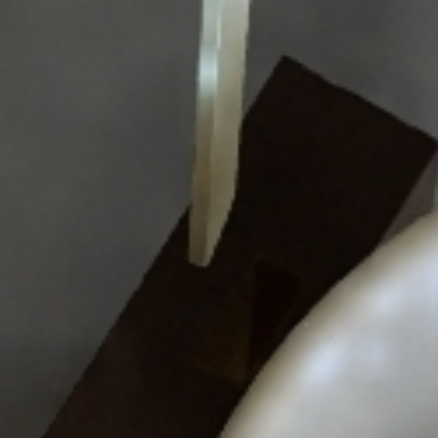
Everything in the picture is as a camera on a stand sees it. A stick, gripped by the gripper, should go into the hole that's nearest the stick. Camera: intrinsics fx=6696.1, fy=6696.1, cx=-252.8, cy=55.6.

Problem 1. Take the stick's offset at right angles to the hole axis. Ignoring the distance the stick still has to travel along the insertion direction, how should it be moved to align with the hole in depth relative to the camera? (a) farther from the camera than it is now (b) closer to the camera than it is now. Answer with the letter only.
b

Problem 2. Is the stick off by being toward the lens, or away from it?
Away from the lens, 3.7 mm.

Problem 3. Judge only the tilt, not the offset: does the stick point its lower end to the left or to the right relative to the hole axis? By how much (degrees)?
0 degrees

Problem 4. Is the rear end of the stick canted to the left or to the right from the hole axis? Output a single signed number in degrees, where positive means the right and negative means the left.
0

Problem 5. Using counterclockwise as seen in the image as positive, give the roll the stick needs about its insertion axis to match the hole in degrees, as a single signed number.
-10

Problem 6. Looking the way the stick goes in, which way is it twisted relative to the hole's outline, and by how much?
Counterclockwise, 10°
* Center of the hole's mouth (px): (250, 319)
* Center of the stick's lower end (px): (211, 232)
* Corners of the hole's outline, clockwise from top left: (258, 255), (306, 282), (242, 384), (194, 357)
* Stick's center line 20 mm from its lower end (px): (217, 141)
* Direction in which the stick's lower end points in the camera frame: [0.04, 0.35, 0.93]
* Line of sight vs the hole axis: 19 degrees
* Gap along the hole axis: 8.6 mm
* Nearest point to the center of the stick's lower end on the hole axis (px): (253, 283)
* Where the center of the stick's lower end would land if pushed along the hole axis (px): (208, 269)
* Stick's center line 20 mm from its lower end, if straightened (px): (218, 141)
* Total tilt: 0 degrees
